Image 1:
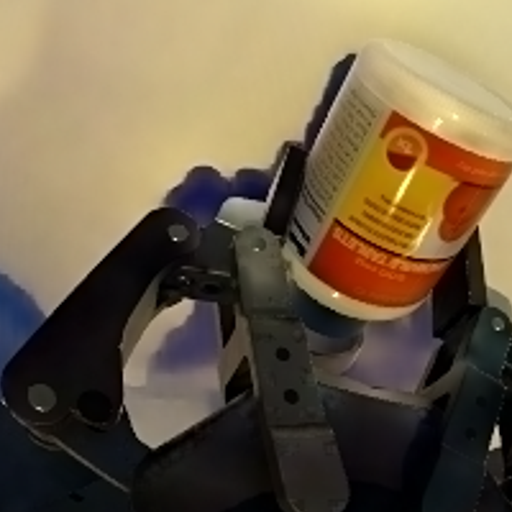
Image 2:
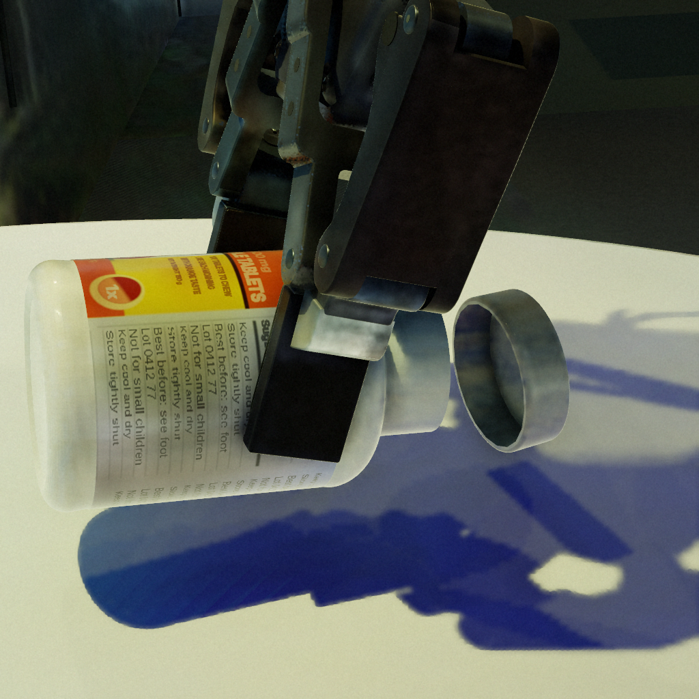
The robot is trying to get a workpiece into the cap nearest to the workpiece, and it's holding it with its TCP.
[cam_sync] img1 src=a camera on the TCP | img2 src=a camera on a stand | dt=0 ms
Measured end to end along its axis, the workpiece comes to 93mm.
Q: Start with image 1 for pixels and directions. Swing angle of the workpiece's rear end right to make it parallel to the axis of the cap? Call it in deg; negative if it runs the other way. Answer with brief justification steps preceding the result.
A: Leading end at (325, 301)
50 mm back along its center line: (388, 196)
If it were straight, that would be at (371, 182)
The difference has a component of 20.8 px right
At about 3.13 px/mm, that's 20.8 / 3.13 = 6.6 mm
Its rear end leans asin(6.6 / 50) = 8° that way, so its leading end points left
=> -8

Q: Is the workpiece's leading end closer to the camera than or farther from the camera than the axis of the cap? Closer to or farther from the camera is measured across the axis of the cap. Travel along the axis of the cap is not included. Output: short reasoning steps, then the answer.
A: Image 1: leading end at (325, 301), cap at (317, 322)
Image 2: leading end at (424, 360), cap at (487, 375)
Let g be the gap along the axis, d the offset away from image 1's camera, and s the offset to the right in image 1
s ≈ 0.0 mm
In image 1 it looks 8.4 mm out along the axis: 0.79 g + 0.61 d = 8.4
In image 2 it looks -7.4 mm across the axis (down is positive): 0.77 d - 0.64 s = -7.4
Solving: g = 18.1 mm, d = -9.6 mm
=> closer

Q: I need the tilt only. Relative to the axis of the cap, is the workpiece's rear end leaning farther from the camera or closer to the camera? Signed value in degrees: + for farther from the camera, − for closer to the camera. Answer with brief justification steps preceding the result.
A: If it were straight, the workpiece would be seen about 55° from end-on
It's seen about 50° from end-on
Its rear end leans 55 - 50 = 5° closer to the camera, so its leading end points farther from the camera
=> -5
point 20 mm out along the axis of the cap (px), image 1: (332, 284)
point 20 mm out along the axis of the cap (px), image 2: (415, 393)
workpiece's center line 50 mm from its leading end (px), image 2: (222, 374)
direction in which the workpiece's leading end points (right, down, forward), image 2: [0.95, -0.06, 0.29]
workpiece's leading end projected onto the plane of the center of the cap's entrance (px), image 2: (490, 343)
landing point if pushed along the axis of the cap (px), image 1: (311, 336)
